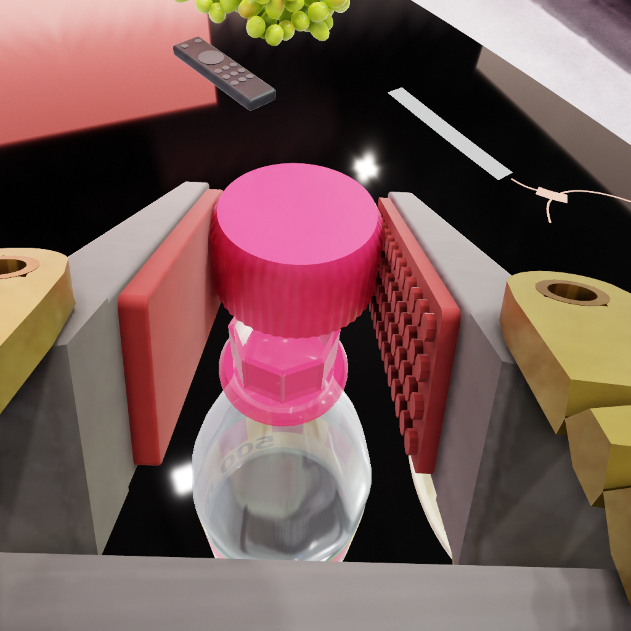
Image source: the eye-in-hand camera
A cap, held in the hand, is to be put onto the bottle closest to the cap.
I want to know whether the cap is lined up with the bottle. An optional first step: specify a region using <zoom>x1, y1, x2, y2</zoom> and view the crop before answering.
<zoom>160, 180, 480, 500</zoom>
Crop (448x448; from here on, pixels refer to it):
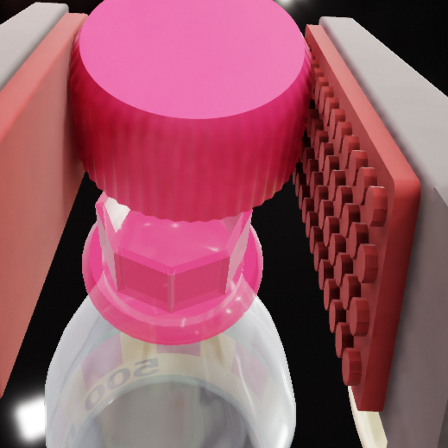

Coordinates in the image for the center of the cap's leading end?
[189, 135]

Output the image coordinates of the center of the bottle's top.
[174, 206]

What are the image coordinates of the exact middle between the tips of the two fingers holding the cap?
[191, 96]

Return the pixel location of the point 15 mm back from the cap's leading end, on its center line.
[192, 47]

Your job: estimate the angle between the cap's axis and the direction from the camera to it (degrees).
45 degrees

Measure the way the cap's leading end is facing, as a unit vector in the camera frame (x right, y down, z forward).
[-0.06, 0.66, 0.75]

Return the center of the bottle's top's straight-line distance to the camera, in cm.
12.3 cm

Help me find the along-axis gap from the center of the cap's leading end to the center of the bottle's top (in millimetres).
21.0 mm

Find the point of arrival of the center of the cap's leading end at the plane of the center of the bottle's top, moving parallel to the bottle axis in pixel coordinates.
[185, 220]

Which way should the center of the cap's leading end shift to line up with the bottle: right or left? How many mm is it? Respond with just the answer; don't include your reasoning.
Left, 1.9 mm

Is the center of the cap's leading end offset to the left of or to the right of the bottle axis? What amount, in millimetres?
Right, 1.9 mm

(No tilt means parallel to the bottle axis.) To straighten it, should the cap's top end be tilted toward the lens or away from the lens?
Toward the lens, 5 degrees.

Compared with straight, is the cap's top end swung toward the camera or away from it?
The top end is swung away from the camera.

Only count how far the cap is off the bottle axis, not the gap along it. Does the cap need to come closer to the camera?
No.

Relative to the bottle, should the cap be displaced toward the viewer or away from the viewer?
Away from the viewer

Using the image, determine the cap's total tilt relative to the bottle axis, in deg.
5 degrees
